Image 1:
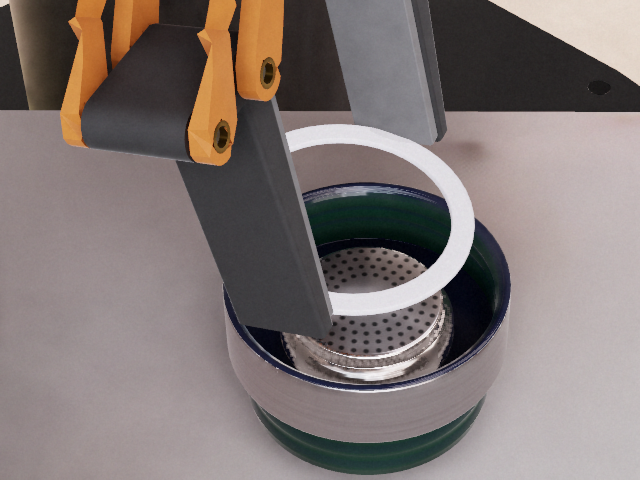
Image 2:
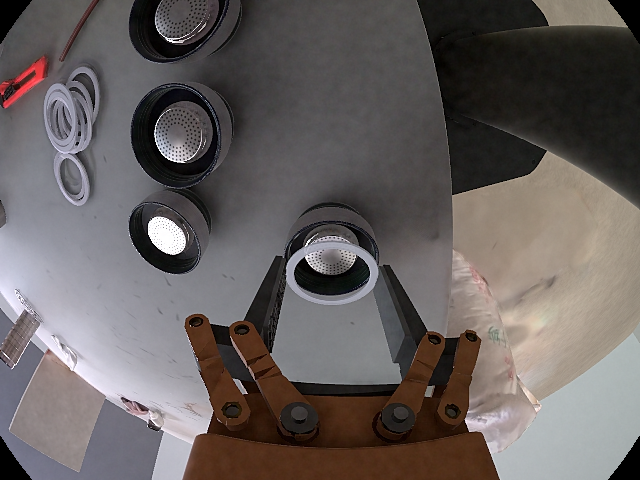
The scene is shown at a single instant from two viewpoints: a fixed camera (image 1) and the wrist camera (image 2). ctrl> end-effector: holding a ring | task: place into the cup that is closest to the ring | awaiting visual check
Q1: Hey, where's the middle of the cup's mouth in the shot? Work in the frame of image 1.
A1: [366, 279]
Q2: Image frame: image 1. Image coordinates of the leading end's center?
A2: [346, 218]
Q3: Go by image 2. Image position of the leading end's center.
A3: [332, 275]
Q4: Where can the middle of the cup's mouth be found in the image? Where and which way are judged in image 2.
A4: [331, 262]
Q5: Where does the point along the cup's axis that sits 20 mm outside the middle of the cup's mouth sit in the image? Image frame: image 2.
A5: [332, 282]
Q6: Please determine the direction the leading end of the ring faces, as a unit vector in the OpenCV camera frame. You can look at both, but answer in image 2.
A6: [0.03, -0.64, 0.77]
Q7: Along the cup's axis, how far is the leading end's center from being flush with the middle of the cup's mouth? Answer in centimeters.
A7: 1.89 cm
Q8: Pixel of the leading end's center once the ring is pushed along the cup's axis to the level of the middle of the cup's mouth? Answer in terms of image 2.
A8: [331, 257]
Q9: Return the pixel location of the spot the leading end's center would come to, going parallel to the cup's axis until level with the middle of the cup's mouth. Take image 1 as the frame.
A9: [347, 275]
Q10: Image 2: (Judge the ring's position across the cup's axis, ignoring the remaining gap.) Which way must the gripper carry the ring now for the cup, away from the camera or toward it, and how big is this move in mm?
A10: Away from the camera, 4.7 mm.
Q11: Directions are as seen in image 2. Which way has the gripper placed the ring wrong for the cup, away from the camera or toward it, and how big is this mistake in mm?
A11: Toward the camera, 4.7 mm.
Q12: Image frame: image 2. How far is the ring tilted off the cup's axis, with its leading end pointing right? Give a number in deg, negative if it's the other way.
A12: 1
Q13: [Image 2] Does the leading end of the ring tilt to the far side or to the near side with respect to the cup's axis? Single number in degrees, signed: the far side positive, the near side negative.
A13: -5
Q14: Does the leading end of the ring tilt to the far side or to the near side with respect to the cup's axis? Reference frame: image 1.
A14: far side
